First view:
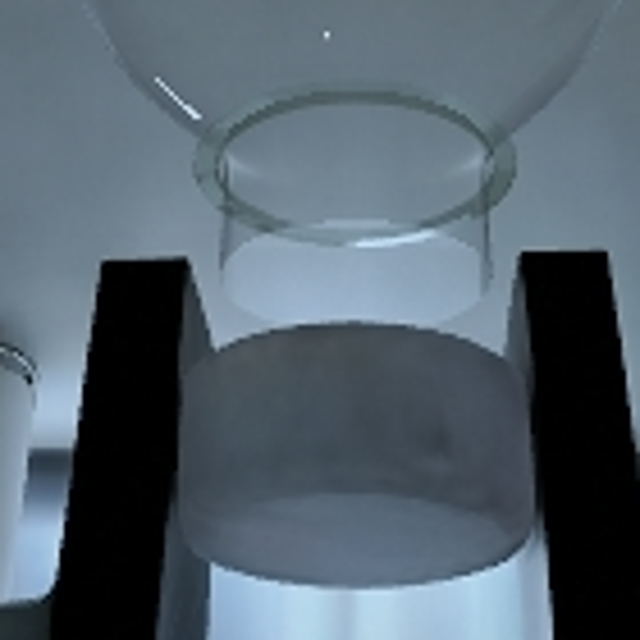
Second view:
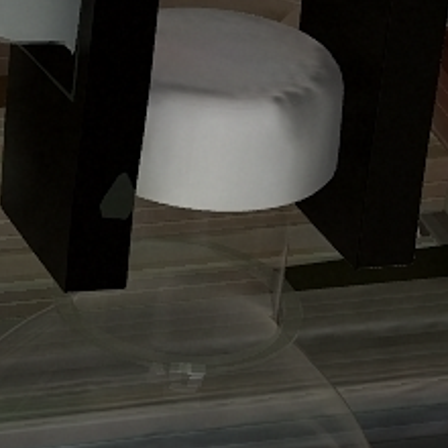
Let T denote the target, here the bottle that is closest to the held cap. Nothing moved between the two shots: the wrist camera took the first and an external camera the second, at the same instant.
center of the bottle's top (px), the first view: (354, 282)
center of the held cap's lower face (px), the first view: (353, 399)
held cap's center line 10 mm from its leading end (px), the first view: (353, 522)
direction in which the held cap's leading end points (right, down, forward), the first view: [0.02, -0.83, 0.55]
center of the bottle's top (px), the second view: (188, 220)
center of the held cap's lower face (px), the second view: (204, 153)
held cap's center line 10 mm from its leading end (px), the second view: (213, 68)
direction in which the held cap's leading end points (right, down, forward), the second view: [-0.10, 0.87, 0.49]
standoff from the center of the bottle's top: 0.94 cm
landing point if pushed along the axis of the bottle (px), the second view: (193, 229)
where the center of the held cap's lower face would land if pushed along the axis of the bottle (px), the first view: (353, 292)

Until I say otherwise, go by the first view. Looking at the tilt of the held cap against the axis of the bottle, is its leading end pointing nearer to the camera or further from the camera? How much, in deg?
4° further

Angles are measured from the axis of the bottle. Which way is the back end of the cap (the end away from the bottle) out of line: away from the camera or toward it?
Toward it

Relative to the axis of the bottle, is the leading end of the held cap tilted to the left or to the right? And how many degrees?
0°

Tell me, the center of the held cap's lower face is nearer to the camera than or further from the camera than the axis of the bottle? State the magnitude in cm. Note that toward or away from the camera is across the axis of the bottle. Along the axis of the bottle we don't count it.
0.20 cm further

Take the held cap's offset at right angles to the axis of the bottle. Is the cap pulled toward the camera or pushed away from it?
pushed
